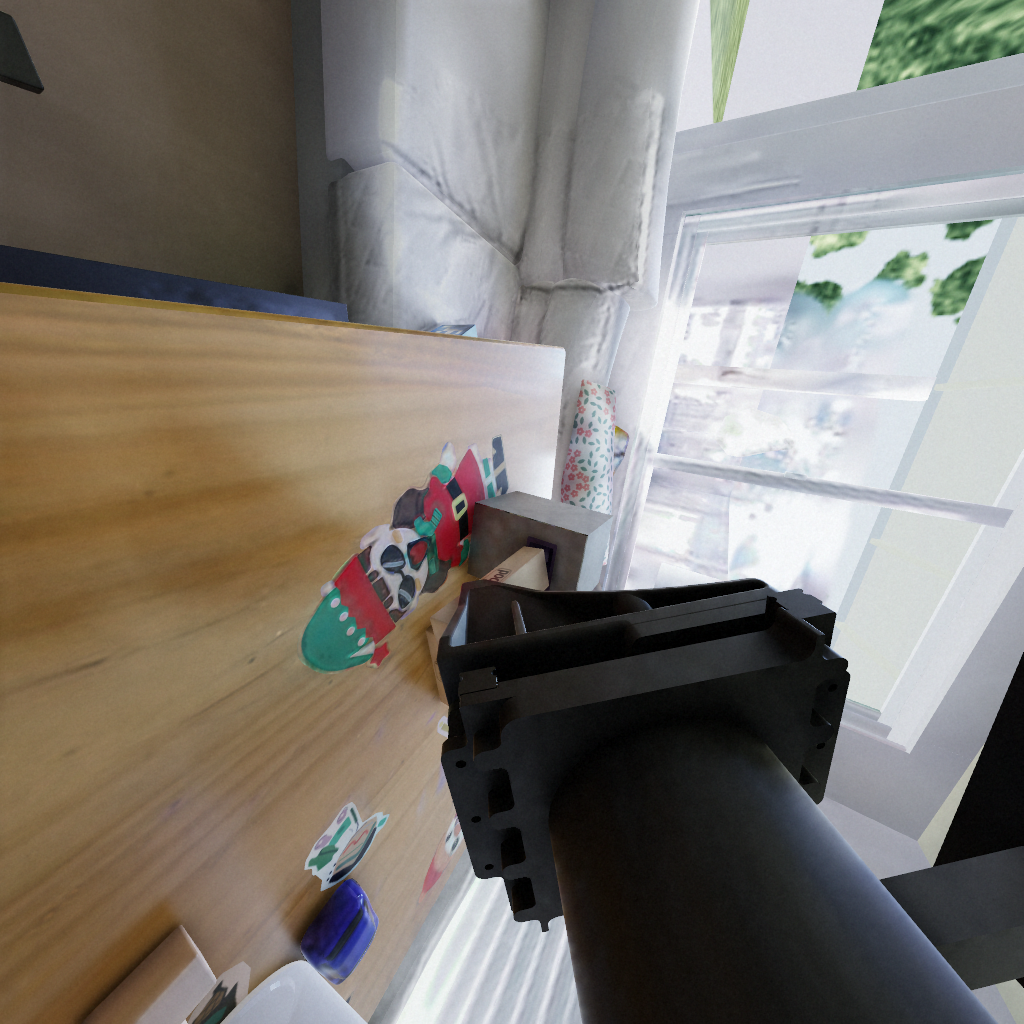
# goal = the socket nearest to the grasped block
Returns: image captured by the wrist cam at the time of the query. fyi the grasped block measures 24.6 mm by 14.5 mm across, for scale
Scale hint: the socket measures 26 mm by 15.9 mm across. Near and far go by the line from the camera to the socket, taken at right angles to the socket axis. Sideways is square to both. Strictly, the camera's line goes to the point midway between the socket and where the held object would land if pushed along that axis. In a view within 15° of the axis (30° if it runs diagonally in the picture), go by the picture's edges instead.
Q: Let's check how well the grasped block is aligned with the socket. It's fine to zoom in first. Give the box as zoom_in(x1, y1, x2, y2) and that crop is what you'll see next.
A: zoom_in(490, 500, 590, 600)
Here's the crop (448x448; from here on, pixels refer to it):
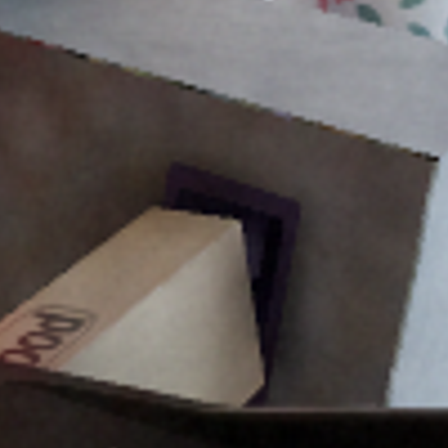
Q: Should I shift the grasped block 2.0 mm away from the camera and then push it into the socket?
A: Not yet. Swing the grasped block's rear end 4° up in the image and 12° toward the camera, pivoting on its leading end. Turn it 13° clockwise, as seen from its rear end. Then make that move, and push it straight in.
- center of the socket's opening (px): x=216, y=290
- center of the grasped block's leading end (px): x=209, y=294
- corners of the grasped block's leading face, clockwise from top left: x=150, y=204, x=243, y=218, x=267, y=384, x=177, y=364
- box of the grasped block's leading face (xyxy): [150, 204, 267, 384]
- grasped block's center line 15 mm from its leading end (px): x=146, y=349
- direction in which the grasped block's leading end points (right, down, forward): [0.58, -0.35, 0.73]
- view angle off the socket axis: 32°
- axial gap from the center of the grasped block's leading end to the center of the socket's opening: 5.3 mm
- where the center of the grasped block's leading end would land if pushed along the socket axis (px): x=226, y=282
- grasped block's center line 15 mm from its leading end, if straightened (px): x=157, y=331
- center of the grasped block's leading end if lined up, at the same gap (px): x=199, y=302
